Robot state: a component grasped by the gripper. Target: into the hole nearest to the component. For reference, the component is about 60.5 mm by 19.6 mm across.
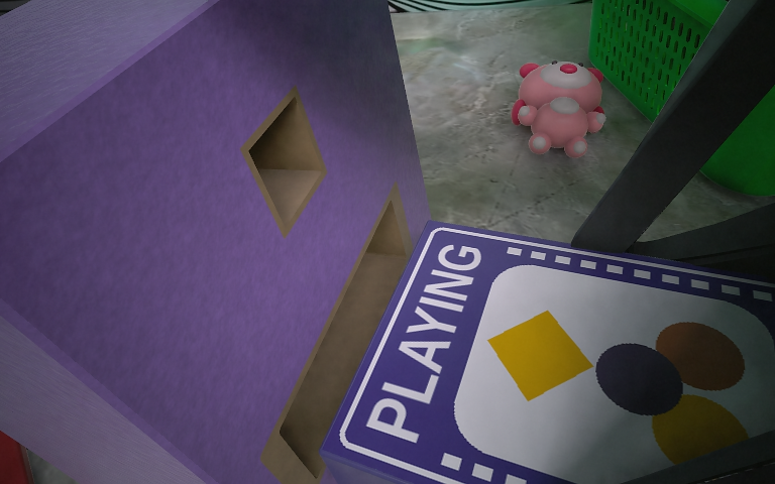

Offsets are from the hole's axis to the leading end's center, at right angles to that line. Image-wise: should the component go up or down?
Up

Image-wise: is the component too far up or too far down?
Too far down

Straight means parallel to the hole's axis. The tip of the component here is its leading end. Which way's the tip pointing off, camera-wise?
Toward the camera.

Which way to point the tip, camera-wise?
Away from the camera.

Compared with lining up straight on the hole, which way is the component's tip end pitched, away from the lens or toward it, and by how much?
Toward the lens, 2°

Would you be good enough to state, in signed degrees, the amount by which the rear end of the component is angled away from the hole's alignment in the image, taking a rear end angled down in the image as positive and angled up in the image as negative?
+5°
